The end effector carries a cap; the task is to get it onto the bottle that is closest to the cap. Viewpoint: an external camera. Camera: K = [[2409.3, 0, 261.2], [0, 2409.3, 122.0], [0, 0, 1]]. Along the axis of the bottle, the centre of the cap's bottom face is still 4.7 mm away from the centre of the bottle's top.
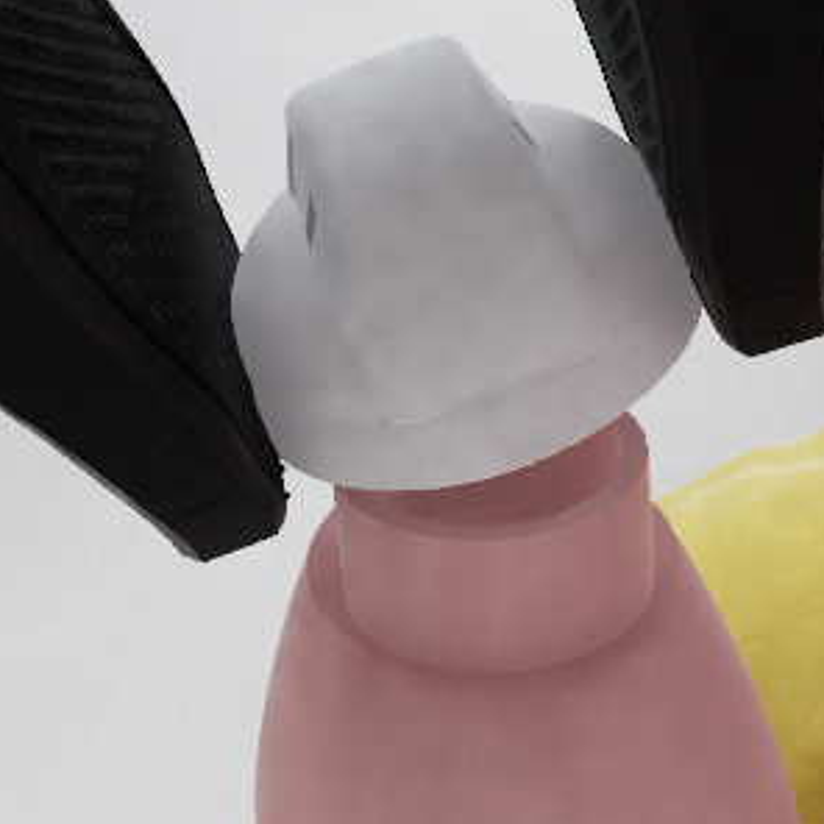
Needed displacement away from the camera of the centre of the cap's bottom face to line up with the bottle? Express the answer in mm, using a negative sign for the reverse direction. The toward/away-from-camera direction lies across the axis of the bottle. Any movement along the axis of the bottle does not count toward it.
-4.1
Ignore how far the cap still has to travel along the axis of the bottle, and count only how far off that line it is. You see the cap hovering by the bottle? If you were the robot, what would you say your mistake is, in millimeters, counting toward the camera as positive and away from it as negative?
-4.1 mm
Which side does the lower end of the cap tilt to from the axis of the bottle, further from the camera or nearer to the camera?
further
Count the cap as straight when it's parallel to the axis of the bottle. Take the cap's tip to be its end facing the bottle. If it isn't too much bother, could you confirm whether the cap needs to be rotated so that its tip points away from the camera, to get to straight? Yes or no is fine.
No
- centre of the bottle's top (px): (487, 452)
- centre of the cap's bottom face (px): (479, 351)
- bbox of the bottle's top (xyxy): [329, 373, 649, 541]
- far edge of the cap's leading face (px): (467, 236)
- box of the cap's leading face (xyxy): [261, 220, 706, 500]
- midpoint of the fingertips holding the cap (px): (471, 311)
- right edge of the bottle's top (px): (648, 441)
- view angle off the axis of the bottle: 59°
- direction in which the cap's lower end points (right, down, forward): [0.34, 0.84, 0.42]
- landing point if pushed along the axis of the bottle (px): (484, 417)
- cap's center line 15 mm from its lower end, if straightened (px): (462, 125)
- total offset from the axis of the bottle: 4.1 mm
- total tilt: 14°
